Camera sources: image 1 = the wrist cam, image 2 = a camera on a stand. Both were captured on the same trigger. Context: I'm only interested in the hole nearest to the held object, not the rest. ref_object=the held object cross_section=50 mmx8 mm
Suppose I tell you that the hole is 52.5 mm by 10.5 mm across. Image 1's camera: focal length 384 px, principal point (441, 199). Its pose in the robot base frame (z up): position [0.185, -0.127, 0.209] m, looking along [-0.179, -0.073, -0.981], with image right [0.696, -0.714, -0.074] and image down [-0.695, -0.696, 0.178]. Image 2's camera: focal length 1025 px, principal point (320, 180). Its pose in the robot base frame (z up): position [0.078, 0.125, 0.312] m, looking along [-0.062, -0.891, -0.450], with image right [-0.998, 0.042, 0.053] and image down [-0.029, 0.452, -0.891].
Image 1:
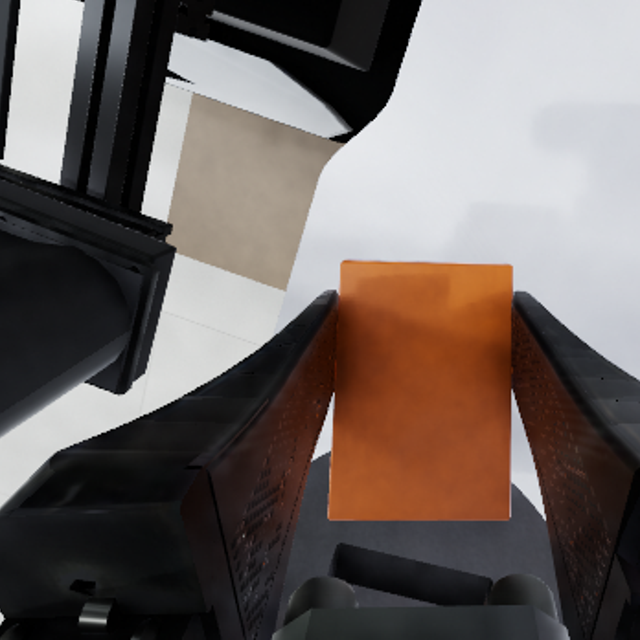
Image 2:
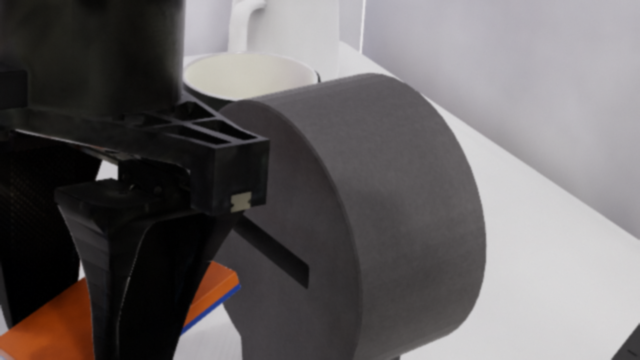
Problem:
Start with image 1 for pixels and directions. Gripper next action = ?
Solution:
Swing the held object's back end 11.0° right and 14.7° toward the camera, pivoting on its leading end. Twist it 5.2° clockwise, as seen from its back end. Shift the held object 1.9 mm right and 7.4 mm away from the camera. Then push it straight in.
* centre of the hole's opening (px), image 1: (412, 578)
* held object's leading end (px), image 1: (420, 511)
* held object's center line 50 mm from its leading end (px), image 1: (425, 330)
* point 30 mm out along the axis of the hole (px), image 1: (429, 501)
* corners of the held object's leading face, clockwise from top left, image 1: (333, 501), (505, 501), (511, 522), (326, 522)
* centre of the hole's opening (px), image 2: (268, 246)
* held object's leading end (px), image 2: (194, 257)
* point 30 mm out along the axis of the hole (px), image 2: (200, 268)
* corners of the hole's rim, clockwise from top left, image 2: (232, 206), (309, 266), (308, 290), (232, 229)
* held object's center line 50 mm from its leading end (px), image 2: (82, 341)
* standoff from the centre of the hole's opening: 34.0 mm
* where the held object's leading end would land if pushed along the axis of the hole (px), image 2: (273, 233)
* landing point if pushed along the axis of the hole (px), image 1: (400, 603)
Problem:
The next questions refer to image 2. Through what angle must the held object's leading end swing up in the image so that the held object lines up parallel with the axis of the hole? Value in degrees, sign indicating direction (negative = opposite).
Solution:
-18.2
